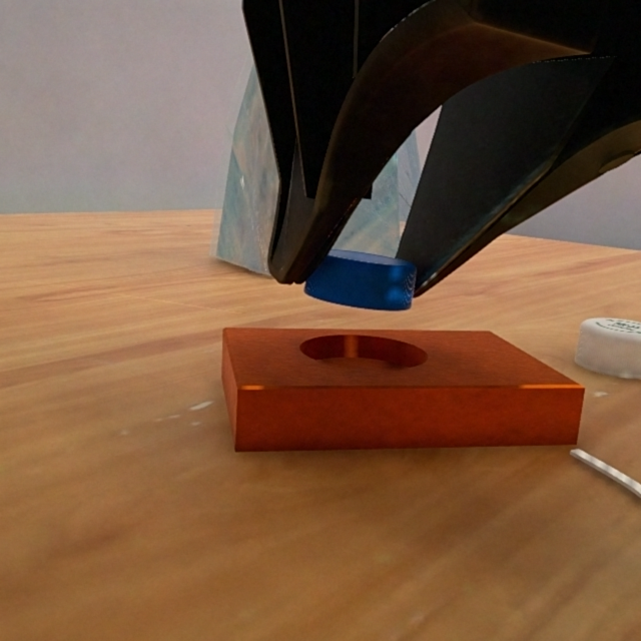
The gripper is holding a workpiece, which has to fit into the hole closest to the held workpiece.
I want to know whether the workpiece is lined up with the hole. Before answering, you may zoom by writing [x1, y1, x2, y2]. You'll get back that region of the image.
[250, 130, 510, 390]
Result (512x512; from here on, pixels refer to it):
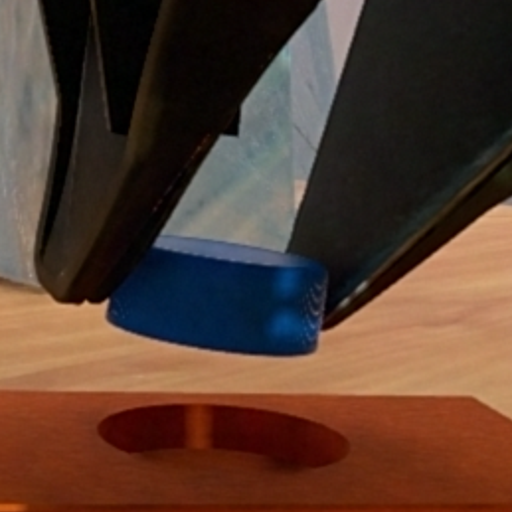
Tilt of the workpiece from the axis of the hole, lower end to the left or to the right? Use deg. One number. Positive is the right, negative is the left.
-4
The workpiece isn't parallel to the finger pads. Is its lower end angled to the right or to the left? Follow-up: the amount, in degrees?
0°
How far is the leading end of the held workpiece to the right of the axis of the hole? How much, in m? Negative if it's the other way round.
-0.003
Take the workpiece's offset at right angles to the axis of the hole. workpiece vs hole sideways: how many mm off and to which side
3 mm, left
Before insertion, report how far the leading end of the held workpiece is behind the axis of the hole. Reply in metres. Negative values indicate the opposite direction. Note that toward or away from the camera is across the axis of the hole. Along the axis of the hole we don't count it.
0.002
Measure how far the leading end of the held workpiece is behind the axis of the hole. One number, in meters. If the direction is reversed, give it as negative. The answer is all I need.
0.002
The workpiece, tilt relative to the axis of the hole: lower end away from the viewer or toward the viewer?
toward
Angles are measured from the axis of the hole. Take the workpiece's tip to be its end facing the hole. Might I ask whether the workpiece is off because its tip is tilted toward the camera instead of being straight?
Yes
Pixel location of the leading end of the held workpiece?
x=210, y=333
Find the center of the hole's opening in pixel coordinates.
x=223, y=435
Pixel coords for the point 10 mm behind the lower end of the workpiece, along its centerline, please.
x=221, y=263
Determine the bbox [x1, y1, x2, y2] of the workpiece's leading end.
[104, 311, 316, 357]
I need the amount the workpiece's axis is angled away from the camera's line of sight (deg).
81°
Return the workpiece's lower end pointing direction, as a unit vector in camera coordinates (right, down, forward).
[-0.14, 0.97, 0.19]
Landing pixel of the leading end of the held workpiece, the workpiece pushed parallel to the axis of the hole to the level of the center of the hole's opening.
x=203, y=431
